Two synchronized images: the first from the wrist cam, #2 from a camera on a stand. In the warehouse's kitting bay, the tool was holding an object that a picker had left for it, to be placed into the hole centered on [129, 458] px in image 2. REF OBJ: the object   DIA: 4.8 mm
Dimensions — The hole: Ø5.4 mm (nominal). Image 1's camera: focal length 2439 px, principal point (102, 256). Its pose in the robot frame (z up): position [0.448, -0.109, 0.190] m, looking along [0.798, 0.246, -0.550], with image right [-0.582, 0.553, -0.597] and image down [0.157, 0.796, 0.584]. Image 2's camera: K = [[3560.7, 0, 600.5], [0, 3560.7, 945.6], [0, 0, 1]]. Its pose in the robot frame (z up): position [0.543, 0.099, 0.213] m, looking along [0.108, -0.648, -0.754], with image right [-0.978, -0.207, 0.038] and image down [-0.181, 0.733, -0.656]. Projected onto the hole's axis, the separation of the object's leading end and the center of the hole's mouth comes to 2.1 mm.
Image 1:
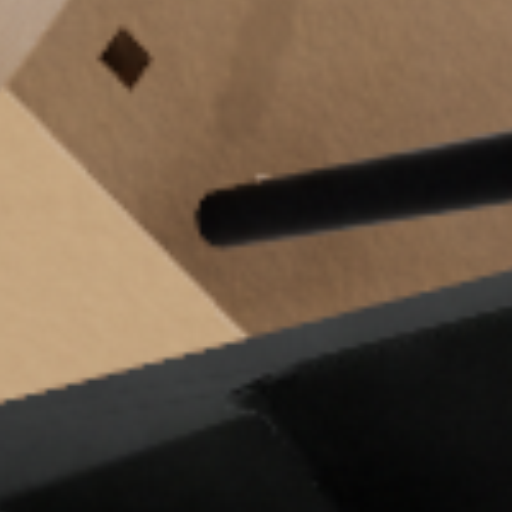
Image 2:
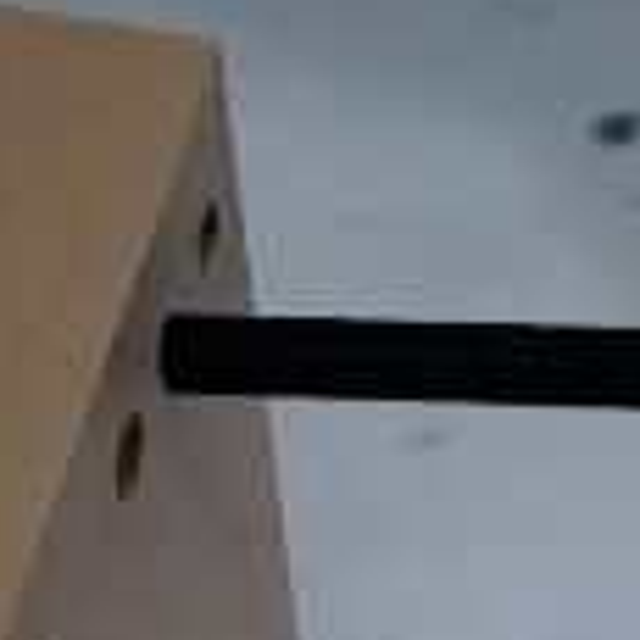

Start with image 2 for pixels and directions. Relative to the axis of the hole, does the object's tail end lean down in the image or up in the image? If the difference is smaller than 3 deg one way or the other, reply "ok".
Up
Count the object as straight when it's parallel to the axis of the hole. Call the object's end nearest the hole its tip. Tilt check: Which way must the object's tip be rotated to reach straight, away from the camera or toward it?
The tip must be rotated 5.2° toward the camera.
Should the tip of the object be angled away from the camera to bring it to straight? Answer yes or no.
no
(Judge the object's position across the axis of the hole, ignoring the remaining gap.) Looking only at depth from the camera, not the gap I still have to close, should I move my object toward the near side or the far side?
Toward the far side.
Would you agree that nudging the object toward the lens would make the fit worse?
Yes
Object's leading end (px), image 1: (222, 219)
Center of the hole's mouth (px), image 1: (267, 209)
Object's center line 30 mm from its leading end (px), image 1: (447, 178)
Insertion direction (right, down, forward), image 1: [-0.58, 0.16, 0.80]
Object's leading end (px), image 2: (172, 353)
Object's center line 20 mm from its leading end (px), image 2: (498, 364)
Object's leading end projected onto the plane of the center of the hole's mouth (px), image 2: (137, 347)
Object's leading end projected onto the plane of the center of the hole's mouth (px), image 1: (205, 223)
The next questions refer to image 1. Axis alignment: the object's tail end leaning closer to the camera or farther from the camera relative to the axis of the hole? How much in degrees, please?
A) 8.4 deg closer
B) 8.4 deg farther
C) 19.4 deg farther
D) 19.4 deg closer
A
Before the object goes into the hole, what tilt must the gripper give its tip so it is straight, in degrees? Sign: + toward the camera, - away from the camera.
+8.4°
